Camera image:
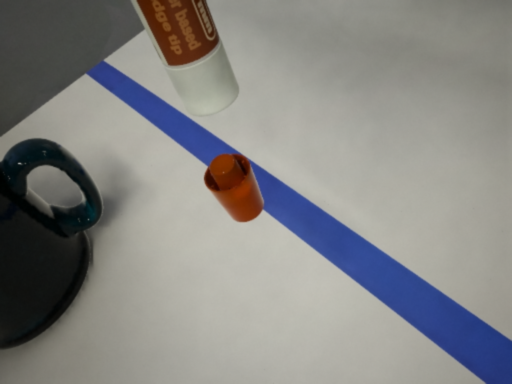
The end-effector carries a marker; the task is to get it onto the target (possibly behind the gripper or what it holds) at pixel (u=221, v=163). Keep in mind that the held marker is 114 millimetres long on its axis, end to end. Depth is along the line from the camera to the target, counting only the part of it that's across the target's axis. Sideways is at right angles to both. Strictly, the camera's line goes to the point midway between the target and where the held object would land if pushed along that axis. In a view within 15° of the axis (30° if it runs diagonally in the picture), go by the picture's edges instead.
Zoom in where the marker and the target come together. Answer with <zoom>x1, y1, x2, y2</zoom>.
<zoom>90, 0, 330, 240</zoom>
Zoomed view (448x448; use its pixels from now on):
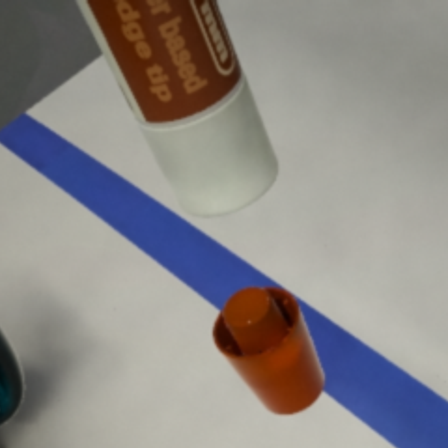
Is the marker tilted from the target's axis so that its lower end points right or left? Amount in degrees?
Left, 2 deg
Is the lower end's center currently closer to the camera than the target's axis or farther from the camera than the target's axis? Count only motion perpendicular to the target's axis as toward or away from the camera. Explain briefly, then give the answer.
Lower end at (227, 182), target at (245, 304)
Gap along the axis ≈ 29.5 mm
Pushed straight on, it lands at (285, 299)
Its miss has a component of 14.2 px closer to the camera
Scale that way ≈ 3.69 px/mm
Offset = 14.2 / 3.69 = 3.8 mm
Final answer: Closer
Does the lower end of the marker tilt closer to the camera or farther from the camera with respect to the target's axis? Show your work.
If it were straight, the marker would be seen about 54° from end-on
It's seen about 58° from end-on
Its upper end leans 58 - 54 = 4° farther from the camera, so its lower end points closer to the camera
Final answer: Closer
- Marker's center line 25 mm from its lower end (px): (165, 39)
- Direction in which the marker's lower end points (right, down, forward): [0.28, 0.65, 0.71]
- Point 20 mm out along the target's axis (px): (204, 231)
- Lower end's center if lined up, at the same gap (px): (182, 190)
